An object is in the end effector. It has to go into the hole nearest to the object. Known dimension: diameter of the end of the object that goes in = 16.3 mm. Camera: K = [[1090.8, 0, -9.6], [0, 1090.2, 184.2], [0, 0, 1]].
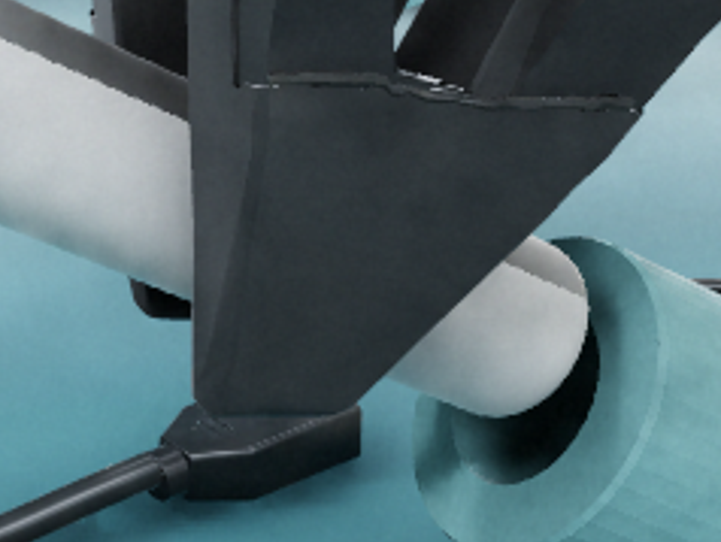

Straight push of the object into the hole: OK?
No. Tilt the object's back end 6° away from the camera, pivoting on its leading end. Move the object 4.4 mm down in the image and 1.0 mm away from the camera. Then slide it straight in.
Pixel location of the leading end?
[521, 333]
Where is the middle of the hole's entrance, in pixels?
[520, 388]
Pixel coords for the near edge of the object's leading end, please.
[588, 361]
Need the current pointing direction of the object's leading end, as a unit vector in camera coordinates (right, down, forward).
[0.90, 0.37, 0.24]
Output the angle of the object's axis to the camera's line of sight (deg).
49°
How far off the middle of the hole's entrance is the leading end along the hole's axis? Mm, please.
2.9 mm
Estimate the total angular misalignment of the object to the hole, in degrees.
6°
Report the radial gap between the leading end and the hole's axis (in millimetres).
4.5 mm
